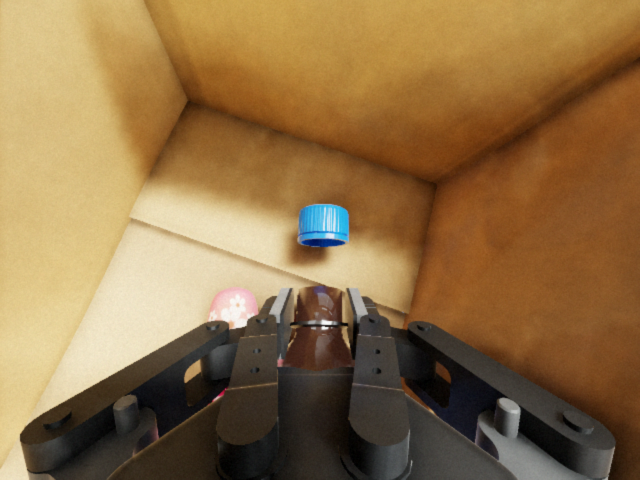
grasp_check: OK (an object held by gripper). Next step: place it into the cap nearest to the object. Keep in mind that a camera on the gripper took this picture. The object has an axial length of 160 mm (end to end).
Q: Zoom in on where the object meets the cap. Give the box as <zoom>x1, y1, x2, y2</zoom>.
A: <zoom>200, 210, 380, 390</zoom>
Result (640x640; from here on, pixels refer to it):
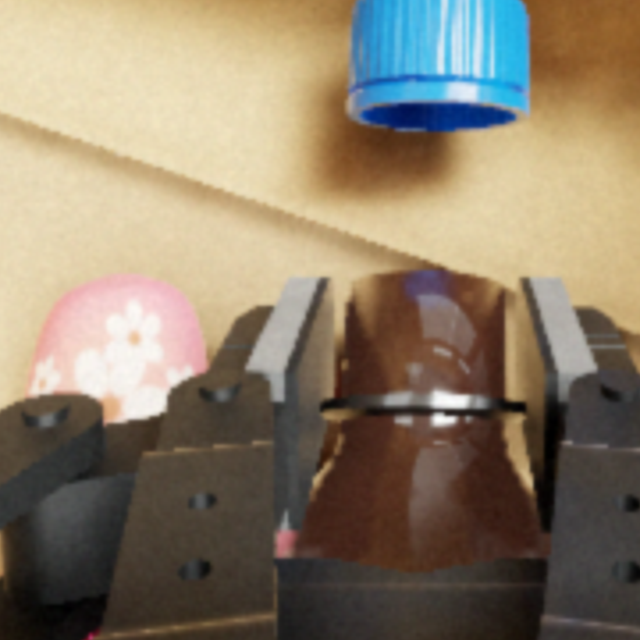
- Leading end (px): (425, 289)
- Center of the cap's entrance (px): (438, 117)
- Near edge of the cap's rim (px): (438, 101)
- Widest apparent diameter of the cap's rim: 157 px
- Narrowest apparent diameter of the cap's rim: 28 px
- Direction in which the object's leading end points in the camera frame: [0.01, -0.92, 0.40]
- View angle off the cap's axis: 80 degrees
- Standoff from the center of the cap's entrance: 27.8 mm
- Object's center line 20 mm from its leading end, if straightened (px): (423, 419)
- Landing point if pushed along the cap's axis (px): (427, 117)
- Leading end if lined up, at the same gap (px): (436, 289)

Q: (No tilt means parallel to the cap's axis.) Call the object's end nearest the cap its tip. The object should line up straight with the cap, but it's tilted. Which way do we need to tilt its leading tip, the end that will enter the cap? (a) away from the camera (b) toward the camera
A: b

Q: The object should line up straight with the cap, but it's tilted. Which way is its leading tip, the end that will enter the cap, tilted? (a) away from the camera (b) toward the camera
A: a

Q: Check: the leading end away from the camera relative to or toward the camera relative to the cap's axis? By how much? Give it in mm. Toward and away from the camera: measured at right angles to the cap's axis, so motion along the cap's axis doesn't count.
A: Hard to tell from this view: somewhere between 8.0 mm toward and 6.0 mm away. I'd look again from closer, or from another side.
